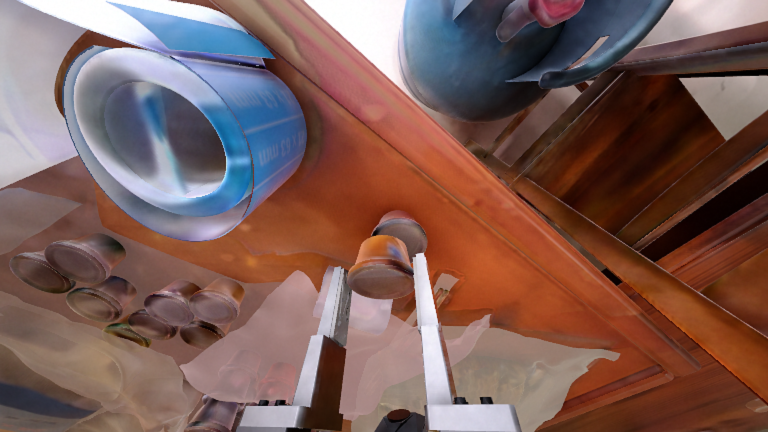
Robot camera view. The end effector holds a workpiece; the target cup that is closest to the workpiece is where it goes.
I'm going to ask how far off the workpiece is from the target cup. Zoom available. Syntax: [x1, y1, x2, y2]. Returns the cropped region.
[310, 160, 450, 300]
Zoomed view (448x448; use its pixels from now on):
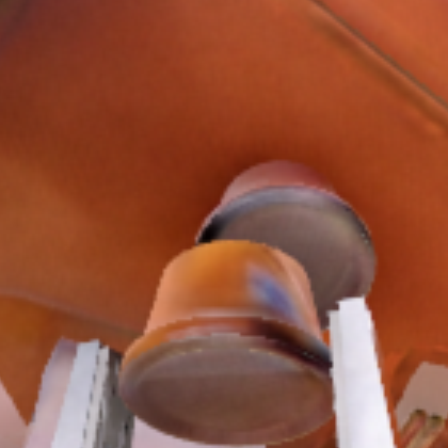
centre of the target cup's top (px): (283, 272)
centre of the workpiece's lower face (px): (235, 283)
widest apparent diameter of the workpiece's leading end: 147 px
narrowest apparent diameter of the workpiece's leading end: 87 px
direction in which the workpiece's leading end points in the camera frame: [0.03, -0.72, 0.69]
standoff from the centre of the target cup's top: 12.2 mm
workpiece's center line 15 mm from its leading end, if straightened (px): (233, 332)
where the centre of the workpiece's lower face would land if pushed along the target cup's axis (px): (236, 250)
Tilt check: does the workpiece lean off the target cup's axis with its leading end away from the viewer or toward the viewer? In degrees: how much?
toward, 17 degrees
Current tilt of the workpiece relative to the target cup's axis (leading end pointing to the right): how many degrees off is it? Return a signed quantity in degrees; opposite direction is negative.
1
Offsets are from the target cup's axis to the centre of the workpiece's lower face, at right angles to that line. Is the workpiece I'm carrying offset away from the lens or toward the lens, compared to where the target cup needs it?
It's offset toward the lens.
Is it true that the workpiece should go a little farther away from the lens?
Yes
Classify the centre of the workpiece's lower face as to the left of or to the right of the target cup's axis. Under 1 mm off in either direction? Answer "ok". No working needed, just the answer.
left
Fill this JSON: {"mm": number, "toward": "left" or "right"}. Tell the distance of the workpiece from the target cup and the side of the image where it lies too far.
{"mm": 10.4, "toward": "left"}
